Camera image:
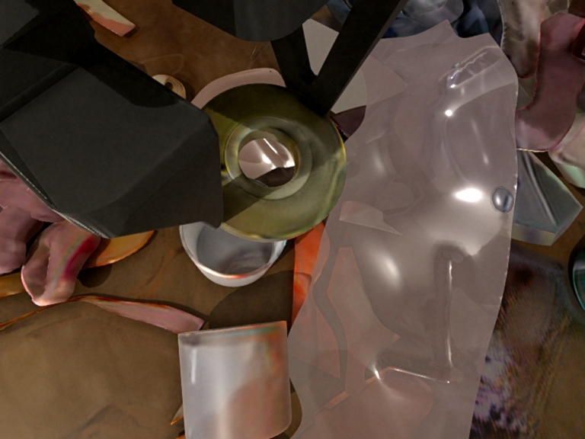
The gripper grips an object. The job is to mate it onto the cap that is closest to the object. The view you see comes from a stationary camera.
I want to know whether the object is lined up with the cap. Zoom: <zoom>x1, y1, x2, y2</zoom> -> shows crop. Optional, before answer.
<zoom>90, 80, 380, 370</zoom>
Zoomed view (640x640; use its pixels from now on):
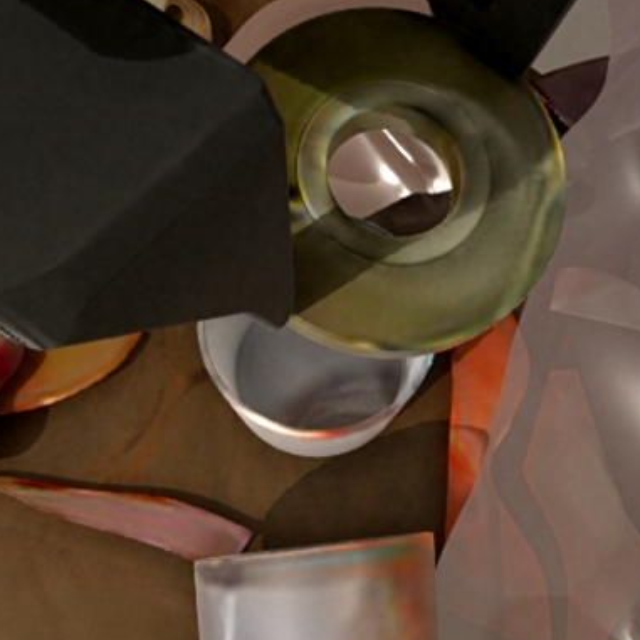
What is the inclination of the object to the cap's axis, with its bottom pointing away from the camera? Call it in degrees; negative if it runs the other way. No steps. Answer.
7
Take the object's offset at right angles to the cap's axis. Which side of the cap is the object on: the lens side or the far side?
the far side
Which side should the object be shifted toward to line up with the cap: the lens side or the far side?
the lens side
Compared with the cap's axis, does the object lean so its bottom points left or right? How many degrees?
4 deg left
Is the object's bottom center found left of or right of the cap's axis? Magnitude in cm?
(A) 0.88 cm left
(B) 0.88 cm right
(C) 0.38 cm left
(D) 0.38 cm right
B
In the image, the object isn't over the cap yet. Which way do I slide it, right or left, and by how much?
Left, 8.8 mm
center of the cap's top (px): [321, 317]
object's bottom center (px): [387, 191]
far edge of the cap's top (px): [335, 210]
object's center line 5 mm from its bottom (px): [392, 180]
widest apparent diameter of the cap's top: 242 px
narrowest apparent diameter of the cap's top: 223 px
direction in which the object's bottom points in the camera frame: [-0.22, 0.20, 0.95]
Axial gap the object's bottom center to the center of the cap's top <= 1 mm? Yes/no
no
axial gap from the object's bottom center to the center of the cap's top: 1.77 cm
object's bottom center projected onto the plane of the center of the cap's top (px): [379, 234]
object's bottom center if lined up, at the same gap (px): [322, 283]
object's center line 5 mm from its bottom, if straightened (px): [390, 176]
